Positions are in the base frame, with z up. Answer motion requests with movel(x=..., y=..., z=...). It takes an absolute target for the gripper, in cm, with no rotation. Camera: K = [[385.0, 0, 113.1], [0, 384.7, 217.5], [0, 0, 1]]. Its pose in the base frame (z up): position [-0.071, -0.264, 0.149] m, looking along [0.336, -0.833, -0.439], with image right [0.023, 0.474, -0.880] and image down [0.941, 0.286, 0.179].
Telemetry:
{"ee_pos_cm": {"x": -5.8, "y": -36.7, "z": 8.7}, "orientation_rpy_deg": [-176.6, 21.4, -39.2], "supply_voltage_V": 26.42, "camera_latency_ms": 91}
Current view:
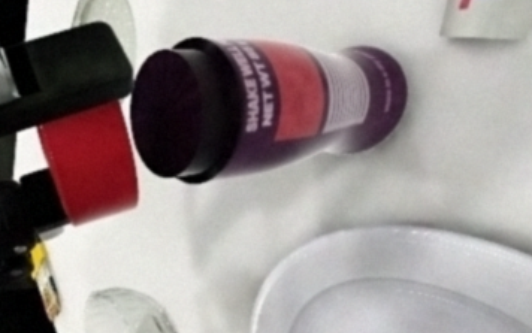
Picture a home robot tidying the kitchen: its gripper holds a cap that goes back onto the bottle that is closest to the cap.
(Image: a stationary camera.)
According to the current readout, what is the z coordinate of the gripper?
8.7

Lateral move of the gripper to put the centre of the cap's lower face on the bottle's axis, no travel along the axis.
movel(x=-6.0, y=-37.3, z=8.7)
